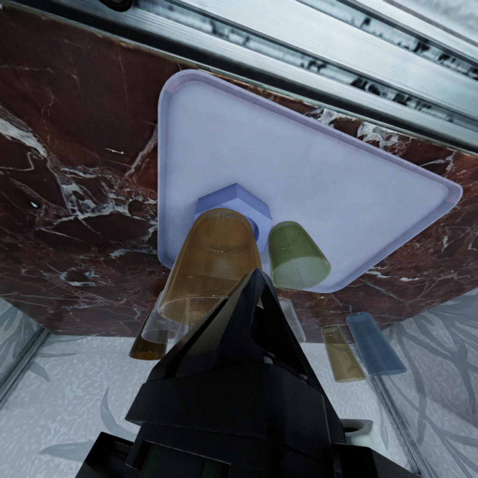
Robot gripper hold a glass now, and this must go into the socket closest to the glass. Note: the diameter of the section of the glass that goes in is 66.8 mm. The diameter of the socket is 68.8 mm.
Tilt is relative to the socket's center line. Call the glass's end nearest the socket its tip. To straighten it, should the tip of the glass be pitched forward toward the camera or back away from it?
The tip should be pitched back away from the camera.
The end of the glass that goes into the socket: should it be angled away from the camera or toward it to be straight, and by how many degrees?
Away from the camera, 7°
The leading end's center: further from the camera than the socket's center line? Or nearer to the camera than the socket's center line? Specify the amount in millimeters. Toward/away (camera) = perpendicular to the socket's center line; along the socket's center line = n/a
24.3 mm nearer
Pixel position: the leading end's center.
(223, 228)
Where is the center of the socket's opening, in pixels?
(232, 235)
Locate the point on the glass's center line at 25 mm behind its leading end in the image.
(221, 246)
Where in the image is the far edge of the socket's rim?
(231, 253)
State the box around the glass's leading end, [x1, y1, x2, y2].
[196, 207, 249, 244]
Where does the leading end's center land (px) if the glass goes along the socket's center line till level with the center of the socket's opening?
(223, 219)
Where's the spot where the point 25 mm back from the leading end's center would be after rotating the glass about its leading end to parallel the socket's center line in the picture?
(222, 244)
